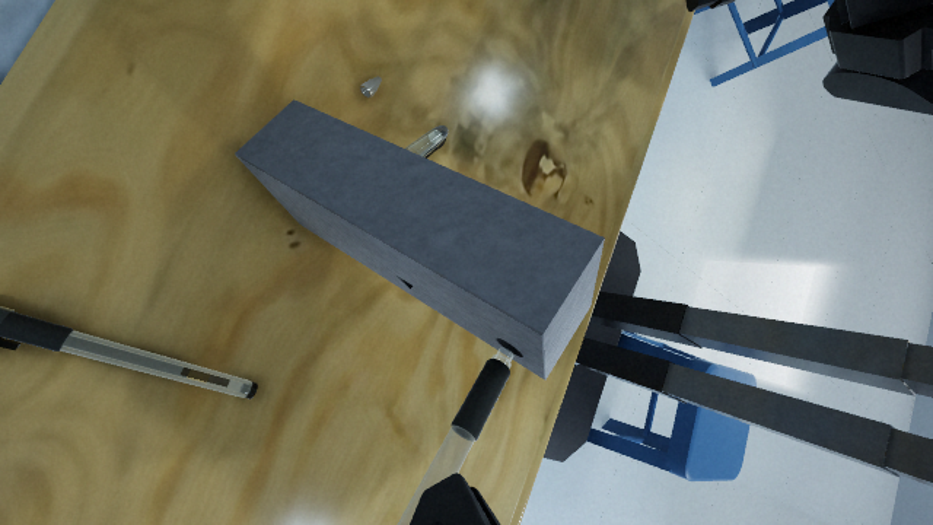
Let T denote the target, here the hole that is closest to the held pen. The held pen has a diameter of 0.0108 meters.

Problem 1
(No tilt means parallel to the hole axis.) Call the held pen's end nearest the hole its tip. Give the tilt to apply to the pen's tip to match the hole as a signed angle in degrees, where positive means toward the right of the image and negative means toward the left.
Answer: +5°
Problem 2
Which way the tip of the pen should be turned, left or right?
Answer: It should be turned to the right.
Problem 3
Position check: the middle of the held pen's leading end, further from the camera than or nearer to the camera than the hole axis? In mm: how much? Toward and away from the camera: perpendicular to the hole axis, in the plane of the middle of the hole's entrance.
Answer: Hard to tell from this view: probably between 2.0 mm further and 15.0 mm further. A closer look or another angle would help.
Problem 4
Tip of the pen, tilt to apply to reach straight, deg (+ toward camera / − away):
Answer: 18°
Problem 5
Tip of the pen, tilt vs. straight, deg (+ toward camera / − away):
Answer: -18°
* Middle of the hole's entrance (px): x=509, y=347
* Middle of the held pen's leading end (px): x=506, y=352
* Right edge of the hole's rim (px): x=522, y=357
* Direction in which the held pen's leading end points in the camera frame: [0.48, -0.66, 0.59]
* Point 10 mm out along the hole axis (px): x=495, y=368
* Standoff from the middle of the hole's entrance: 1.3 mm
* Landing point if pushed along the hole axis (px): x=508, y=350
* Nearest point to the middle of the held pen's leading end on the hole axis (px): x=507, y=350
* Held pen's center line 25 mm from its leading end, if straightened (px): x=471, y=405
